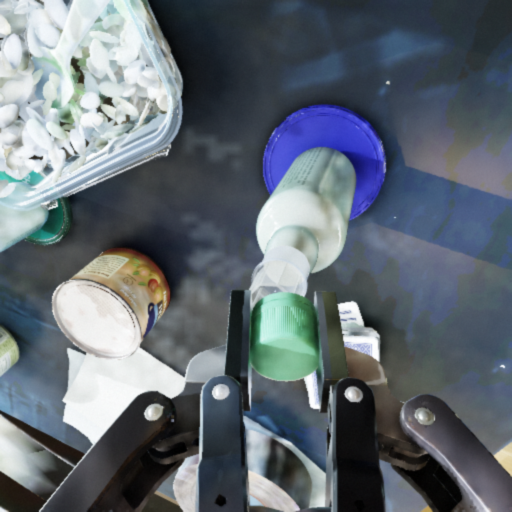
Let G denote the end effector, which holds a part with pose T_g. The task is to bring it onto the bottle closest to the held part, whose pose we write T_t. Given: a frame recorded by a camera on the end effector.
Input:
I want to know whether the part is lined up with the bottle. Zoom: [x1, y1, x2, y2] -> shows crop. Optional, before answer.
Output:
[230, 250, 380, 400]
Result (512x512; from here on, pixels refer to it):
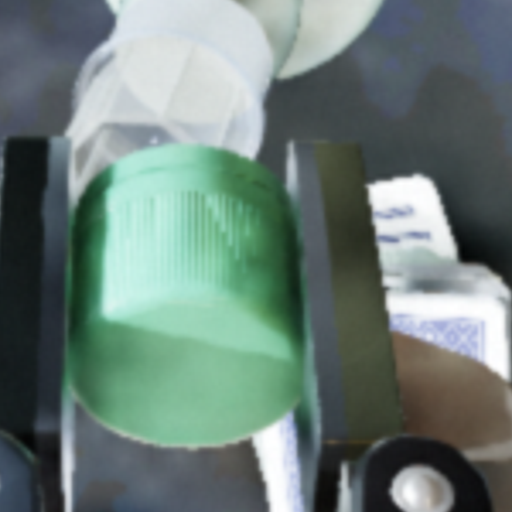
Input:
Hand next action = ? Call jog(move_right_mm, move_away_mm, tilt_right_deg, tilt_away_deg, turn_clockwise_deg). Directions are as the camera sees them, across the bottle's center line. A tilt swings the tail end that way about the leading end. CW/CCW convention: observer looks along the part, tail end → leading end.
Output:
jog(-6.5, 2.6, -15, -5, 0)
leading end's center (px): [184, 224]
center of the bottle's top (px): [139, 183]
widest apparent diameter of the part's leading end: 224 px
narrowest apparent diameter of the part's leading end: 156 px
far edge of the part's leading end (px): [153, 295]
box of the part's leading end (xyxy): [72, 142, 297, 298]
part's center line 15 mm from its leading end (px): [187, 330]
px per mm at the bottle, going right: 8.6
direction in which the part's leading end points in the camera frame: [0.03, -0.62, 0.78]
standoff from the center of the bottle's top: 7.2 mm
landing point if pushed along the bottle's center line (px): [197, 187]
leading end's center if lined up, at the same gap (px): [124, 220]
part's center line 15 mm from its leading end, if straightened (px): [154, 310]
